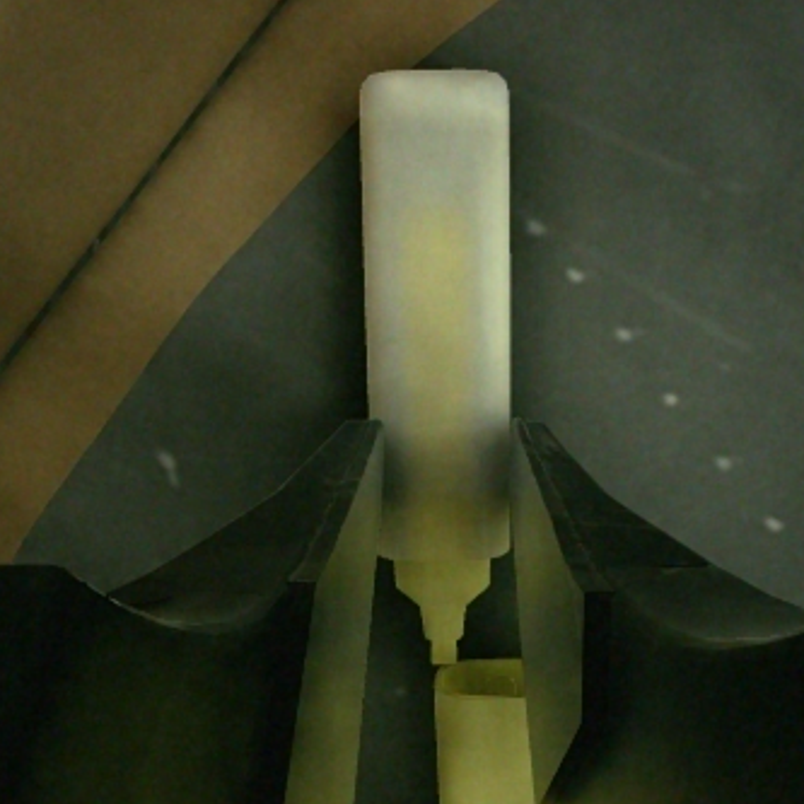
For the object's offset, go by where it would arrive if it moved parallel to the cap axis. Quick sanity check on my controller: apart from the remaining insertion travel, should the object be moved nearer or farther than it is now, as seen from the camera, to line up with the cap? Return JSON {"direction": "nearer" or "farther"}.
{"direction": "nearer"}
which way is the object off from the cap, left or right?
left
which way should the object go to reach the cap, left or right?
right
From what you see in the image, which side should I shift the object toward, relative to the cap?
The right
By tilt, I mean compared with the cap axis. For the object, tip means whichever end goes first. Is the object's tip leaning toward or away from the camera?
It's leaning away from the camera.
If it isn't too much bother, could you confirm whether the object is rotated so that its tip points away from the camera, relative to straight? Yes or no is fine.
Yes
